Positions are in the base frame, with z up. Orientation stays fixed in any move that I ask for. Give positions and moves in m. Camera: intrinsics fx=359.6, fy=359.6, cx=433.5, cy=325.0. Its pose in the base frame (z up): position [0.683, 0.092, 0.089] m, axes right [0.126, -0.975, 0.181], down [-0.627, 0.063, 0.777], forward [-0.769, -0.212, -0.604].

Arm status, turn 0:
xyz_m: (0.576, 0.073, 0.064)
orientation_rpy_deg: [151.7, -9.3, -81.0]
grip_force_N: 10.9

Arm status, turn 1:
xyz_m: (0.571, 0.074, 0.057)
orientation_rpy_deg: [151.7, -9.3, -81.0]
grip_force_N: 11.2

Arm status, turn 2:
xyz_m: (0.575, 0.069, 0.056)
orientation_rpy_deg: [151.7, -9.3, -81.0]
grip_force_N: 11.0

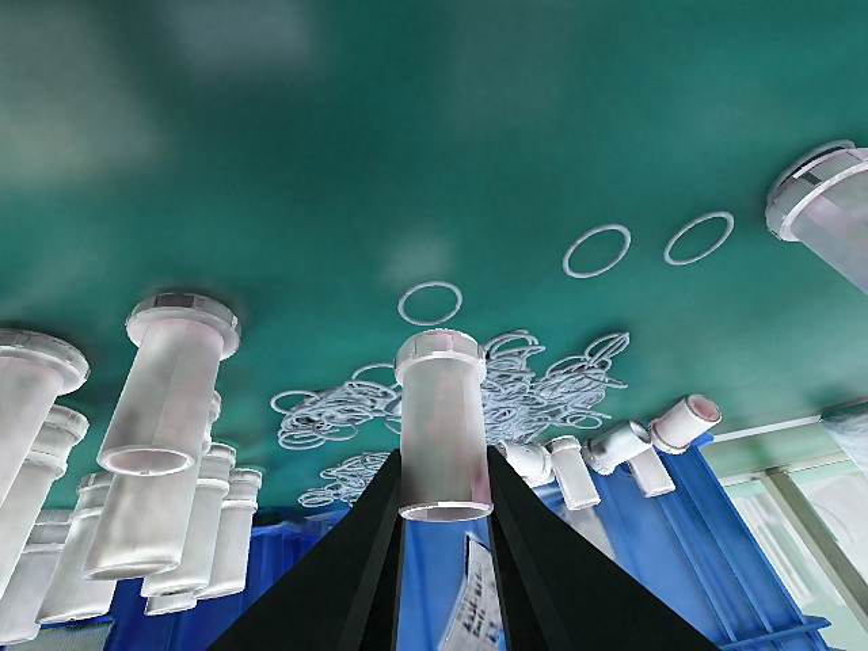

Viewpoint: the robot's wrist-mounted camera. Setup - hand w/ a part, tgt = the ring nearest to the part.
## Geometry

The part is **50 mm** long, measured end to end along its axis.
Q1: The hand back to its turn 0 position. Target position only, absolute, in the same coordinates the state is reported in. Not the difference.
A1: (0.576, 0.073, 0.064)

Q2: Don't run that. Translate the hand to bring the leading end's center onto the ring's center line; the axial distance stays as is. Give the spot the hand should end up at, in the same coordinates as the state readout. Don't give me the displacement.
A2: (0.577, 0.069, 0.056)

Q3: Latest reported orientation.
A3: [151.7, -9.3, -81.0]
